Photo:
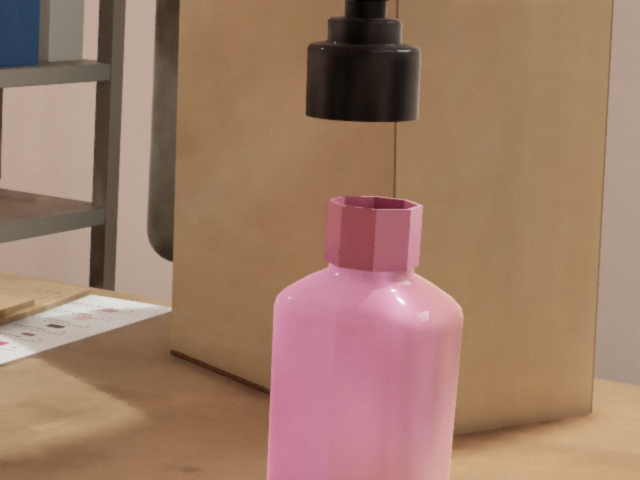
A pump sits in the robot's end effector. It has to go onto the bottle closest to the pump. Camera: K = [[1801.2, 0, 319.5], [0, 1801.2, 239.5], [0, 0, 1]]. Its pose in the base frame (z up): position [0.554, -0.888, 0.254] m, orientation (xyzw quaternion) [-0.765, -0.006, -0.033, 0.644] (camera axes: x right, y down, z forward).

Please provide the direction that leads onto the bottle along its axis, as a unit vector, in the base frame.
[0.00, 0.00, -1.00]
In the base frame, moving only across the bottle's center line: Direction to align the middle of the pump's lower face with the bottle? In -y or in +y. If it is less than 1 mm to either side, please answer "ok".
-y
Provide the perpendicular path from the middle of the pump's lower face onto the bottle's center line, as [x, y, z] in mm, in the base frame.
[5.7, -3.1, 0.0]
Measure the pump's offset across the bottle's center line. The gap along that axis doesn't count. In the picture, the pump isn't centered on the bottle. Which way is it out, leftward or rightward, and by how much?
Leftward, 5.9 mm
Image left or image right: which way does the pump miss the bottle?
Image left
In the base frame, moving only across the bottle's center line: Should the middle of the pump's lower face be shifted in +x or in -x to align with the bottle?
+x
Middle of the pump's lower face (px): (361, 116)
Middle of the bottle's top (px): (375, 202)
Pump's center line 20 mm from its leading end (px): (364, 51)
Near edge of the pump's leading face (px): (361, 121)
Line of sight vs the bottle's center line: 82 degrees
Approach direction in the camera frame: [-0.06, 0.98, 0.17]
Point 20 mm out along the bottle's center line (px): (379, 139)
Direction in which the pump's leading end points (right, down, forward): [-0.03, 0.99, 0.17]
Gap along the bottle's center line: 26.6 mm
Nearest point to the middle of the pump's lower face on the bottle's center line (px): (380, 118)
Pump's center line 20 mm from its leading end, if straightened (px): (365, 51)
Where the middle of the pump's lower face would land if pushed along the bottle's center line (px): (356, 200)
